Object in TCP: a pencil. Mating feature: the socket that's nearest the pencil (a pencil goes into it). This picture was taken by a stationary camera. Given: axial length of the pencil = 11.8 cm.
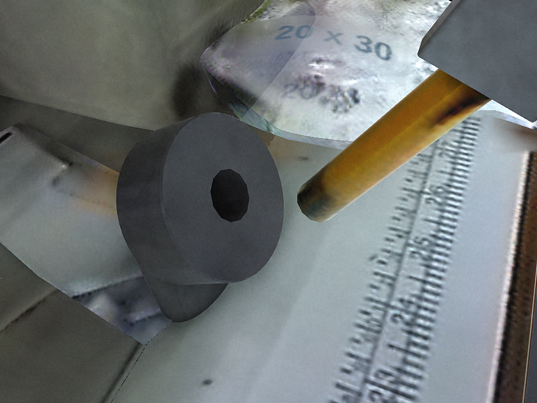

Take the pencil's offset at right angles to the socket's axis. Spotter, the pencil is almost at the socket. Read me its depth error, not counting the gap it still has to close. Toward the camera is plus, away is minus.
-6.4 mm
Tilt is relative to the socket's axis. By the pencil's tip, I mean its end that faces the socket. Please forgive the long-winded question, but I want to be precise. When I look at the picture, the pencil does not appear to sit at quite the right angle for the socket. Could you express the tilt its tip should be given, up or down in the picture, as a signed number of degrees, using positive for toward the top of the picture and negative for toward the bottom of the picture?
+19.0°
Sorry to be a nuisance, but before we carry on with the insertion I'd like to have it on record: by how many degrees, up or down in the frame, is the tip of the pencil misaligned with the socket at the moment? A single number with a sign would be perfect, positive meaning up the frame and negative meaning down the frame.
-19.0°
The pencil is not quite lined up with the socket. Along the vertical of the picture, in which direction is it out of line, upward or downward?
Downward
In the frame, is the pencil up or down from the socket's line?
It's down from the line in the frame.
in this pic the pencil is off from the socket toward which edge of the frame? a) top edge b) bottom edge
b
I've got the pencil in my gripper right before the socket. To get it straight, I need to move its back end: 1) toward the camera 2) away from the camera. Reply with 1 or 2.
2
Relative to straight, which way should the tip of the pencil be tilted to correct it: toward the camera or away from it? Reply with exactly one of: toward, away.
toward
